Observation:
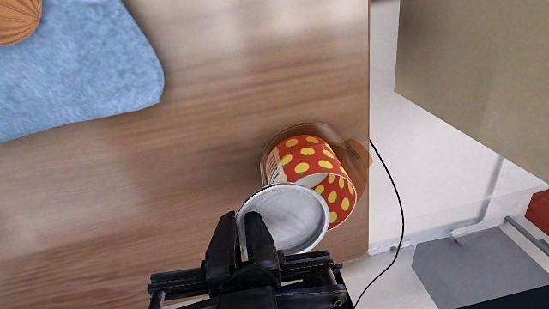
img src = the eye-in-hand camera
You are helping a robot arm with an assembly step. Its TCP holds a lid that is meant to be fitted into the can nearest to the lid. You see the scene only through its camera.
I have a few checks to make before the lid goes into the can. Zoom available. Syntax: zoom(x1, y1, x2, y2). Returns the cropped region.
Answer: zoom(120, 9, 420, 309)
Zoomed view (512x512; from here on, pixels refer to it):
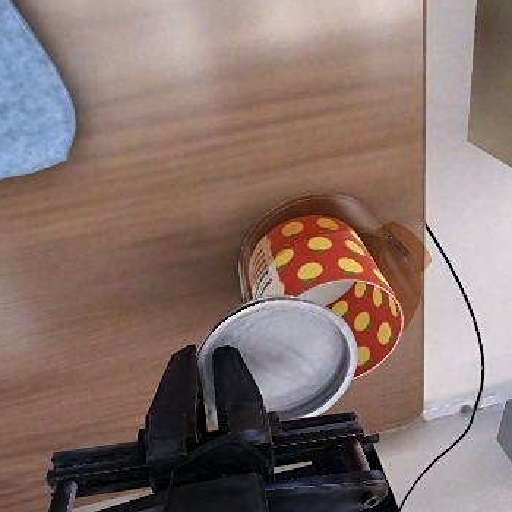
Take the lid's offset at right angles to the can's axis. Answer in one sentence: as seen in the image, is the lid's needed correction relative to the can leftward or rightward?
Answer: Its needed correction is rightward.
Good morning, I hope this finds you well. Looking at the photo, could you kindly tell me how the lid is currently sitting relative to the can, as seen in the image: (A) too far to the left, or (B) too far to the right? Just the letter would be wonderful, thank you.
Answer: A
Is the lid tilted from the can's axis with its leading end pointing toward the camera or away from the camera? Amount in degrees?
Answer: Away, 4.6°
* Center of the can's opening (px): [335, 337]
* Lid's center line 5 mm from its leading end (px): [276, 362]
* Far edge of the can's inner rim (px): [346, 381]
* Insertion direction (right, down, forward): [-0.15, -0.54, 0.83]
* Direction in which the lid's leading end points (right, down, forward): [-0.15, -0.46, 0.87]
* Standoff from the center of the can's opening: 5 mm
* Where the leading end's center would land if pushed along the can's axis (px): [272, 345]
